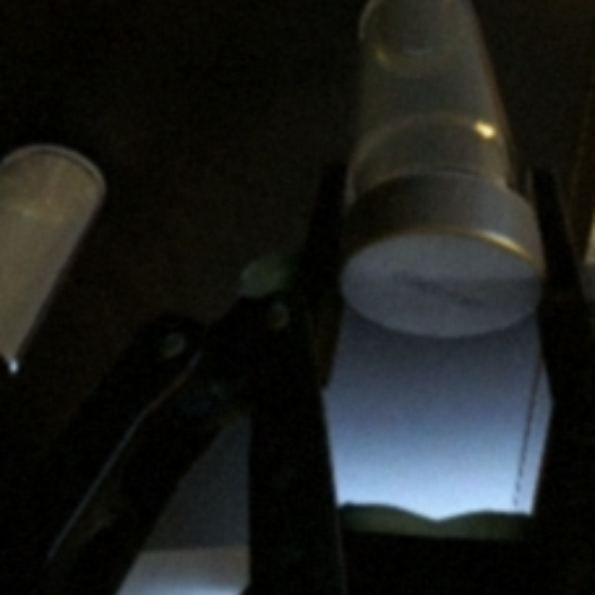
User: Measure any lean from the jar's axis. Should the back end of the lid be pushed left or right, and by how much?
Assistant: Right, 6°
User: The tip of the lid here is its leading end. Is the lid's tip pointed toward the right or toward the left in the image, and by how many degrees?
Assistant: Toward the right, 6°
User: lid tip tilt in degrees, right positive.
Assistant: 6
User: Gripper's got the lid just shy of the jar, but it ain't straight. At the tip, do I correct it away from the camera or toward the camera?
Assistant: Away
